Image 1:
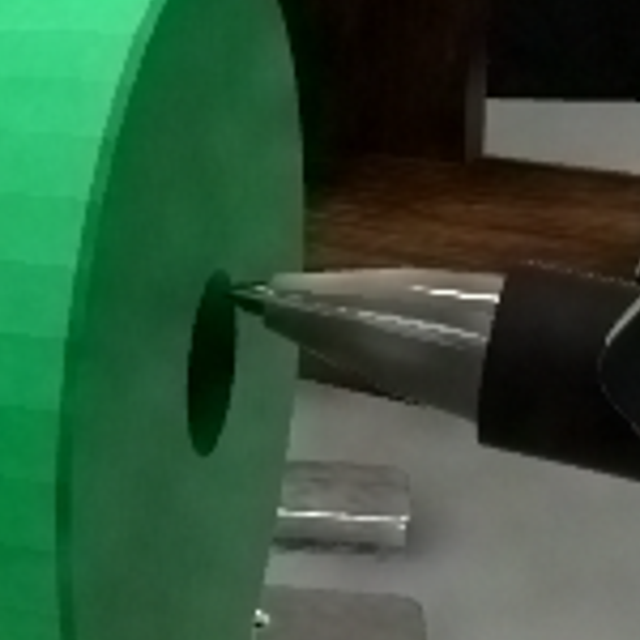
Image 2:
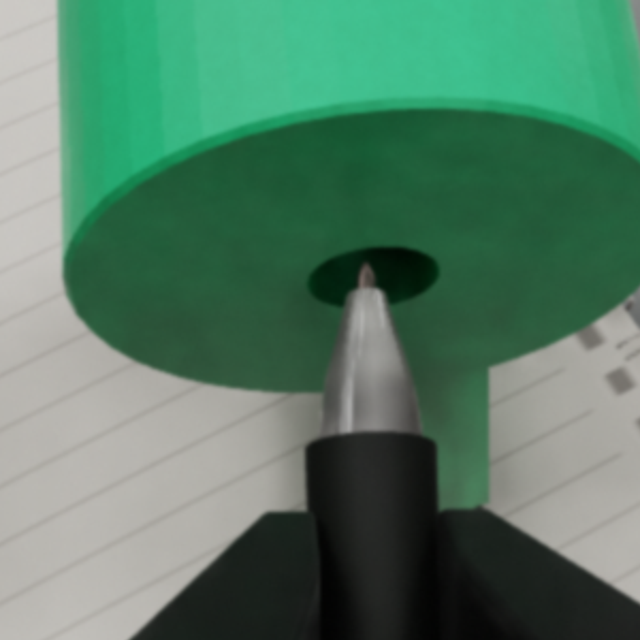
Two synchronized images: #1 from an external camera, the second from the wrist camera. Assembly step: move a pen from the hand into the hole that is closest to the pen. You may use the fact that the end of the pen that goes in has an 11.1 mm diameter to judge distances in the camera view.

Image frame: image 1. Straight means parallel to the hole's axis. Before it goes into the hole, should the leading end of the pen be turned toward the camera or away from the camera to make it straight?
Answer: toward
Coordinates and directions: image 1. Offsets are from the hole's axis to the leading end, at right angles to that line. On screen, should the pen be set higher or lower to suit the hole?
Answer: lower
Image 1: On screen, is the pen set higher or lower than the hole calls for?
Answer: higher
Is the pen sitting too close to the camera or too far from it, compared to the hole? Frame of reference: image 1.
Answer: Too close
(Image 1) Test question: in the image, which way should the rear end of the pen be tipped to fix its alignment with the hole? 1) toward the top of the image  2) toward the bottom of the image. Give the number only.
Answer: 1
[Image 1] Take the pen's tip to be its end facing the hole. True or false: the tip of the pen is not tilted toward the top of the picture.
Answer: False
